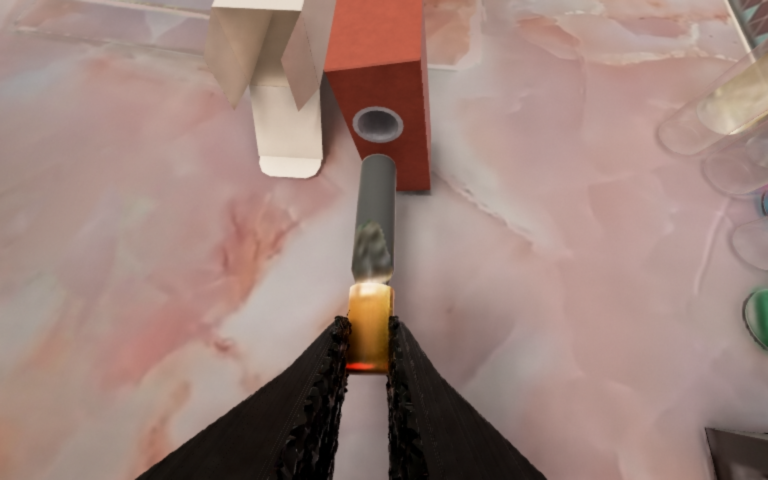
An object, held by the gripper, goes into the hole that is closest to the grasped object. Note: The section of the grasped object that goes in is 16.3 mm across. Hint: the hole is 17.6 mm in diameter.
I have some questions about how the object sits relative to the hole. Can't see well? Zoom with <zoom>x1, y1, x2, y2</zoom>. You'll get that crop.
<zoom>260, 50, 530, 320</zoom>
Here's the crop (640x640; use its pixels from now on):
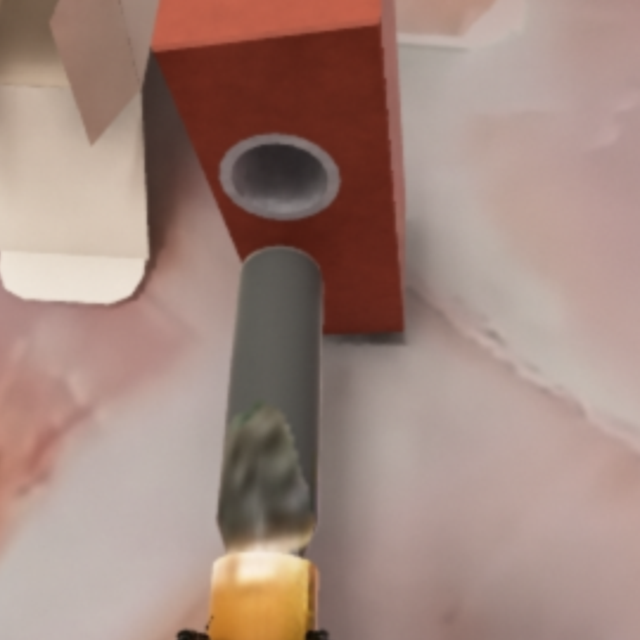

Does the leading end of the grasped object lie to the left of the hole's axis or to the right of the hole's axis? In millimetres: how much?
right, 1.8 mm

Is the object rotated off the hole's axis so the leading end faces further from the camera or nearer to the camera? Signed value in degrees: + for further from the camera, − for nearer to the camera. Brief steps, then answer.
Leading end at [281, 274]
50 mm back along its center line: [266, 514]
If it were straight, that would be at [260, 525]
The difference has a component of 9.4 px nearer to the camera
At about 1.56 px/mm, that's 9.4 / 1.56 = 6.0 mm
Its rear end leans asin(6.0 / 50) = 7° that way, so its leading end points further from the camera
Answer: 7

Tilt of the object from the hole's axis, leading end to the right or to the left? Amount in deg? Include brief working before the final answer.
Leading end at [281, 274]
50 mm back along its center line: [266, 514]
If it were straight, that would be at [260, 525]
The difference has a component of 5.2 px to the right
At about 6.08 px/mm, that's 5.2 / 6.08 = 0.9 mm
Its rear end leans asin(0.9 / 50) = 1° that way, so its leading end points to the left
Answer: left, 1 degree

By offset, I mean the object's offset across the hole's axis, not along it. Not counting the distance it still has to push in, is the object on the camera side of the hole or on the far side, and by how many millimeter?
On the far side, 13.0 mm.

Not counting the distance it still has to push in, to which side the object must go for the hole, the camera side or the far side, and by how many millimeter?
To the camera side, 13.0 mm.

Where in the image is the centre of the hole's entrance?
[279, 180]

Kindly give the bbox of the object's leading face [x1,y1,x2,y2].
[239, 244, 322, 301]

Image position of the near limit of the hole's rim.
[282, 143]

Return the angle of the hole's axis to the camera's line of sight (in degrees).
49 degrees

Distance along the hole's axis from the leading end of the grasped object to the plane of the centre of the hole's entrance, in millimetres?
11.1 mm

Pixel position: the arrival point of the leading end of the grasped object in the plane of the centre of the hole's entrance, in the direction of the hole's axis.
[285, 227]

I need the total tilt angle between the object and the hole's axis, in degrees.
7 degrees
